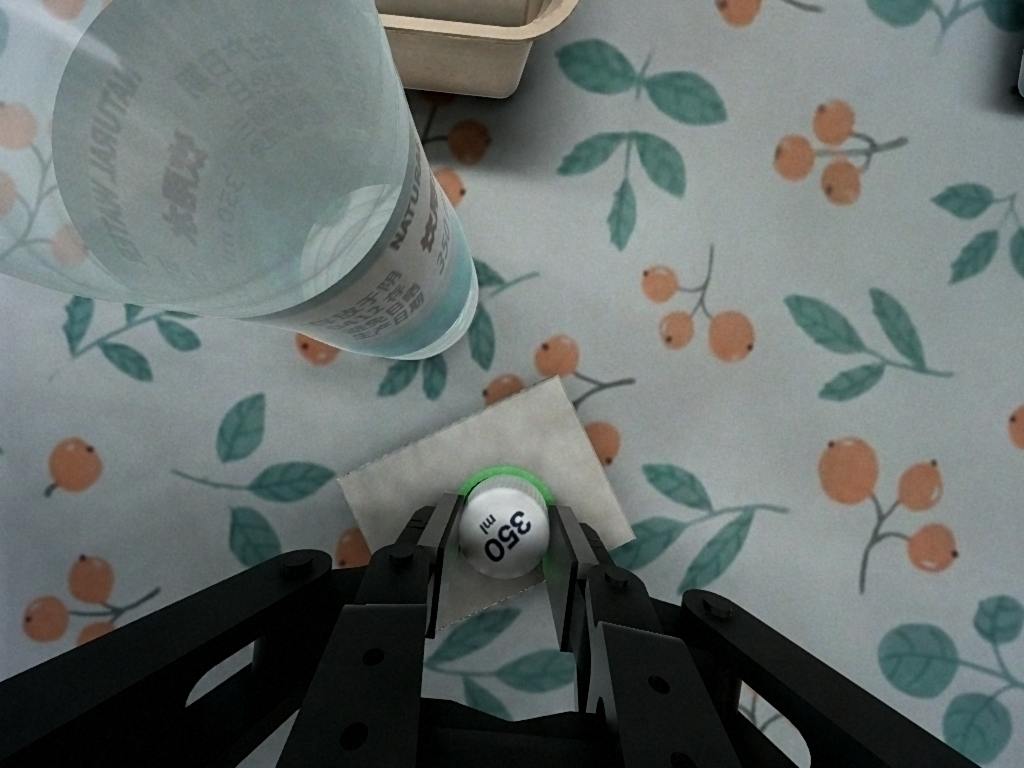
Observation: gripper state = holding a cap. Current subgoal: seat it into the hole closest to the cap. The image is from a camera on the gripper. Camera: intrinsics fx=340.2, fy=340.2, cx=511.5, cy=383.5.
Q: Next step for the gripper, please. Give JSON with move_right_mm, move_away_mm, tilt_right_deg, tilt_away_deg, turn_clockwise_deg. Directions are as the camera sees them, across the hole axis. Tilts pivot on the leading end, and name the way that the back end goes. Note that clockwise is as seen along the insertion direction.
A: {"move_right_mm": -0.5, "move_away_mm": 2.5, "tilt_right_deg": 1, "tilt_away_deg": -2, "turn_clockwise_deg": 0}
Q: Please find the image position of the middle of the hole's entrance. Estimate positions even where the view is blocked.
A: (504, 519)
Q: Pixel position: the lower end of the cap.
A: (505, 515)
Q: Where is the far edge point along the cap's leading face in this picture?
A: (502, 555)
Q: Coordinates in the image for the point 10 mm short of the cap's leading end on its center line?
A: (504, 528)
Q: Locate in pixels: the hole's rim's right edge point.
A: (549, 523)
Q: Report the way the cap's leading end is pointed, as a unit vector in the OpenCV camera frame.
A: [0.03, -0.04, 1.00]
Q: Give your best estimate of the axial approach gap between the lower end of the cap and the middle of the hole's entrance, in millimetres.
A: 2.3 mm
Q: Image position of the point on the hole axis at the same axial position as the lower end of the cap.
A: (503, 522)
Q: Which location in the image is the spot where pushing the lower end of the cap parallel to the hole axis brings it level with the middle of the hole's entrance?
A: (505, 512)
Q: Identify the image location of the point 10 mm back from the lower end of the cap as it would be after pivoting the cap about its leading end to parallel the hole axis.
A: (504, 527)
